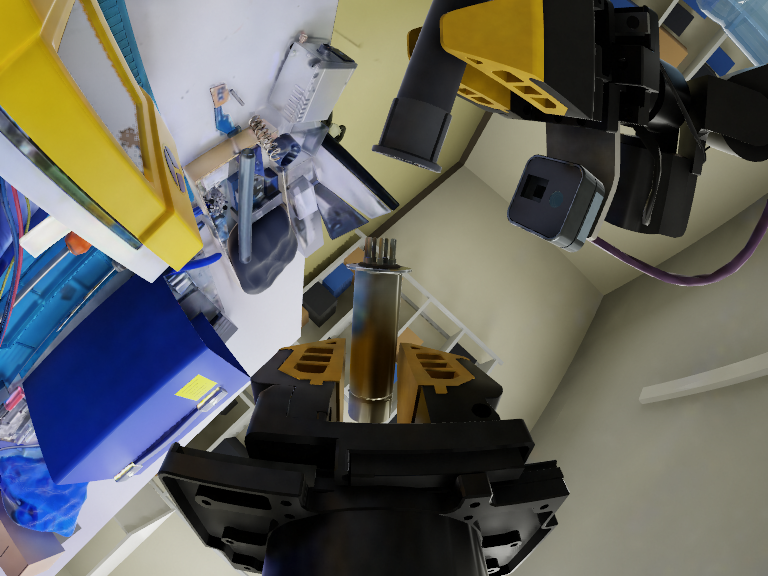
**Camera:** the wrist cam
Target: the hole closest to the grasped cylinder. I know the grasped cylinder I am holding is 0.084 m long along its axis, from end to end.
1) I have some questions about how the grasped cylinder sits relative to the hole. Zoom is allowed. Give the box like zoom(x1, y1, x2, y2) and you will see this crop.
zoom(250, 70, 540, 360)
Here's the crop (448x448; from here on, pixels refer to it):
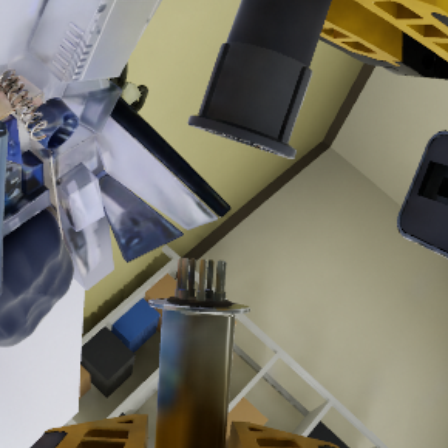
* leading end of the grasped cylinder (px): (202, 259)
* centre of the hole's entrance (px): (240, 141)
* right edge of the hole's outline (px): (278, 154)
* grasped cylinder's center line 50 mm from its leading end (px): (191, 430)
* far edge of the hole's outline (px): (240, 142)
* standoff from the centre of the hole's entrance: 34.5 mm
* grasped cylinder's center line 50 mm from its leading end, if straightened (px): (153, 409)
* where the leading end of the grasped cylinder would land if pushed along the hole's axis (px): (242, 142)
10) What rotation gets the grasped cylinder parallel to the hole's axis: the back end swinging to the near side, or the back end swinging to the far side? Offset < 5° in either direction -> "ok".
far side
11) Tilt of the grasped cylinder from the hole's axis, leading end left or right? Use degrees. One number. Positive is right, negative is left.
-14
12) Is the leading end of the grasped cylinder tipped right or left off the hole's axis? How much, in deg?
left, 14°
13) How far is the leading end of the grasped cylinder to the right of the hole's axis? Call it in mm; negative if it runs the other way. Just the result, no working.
0.5
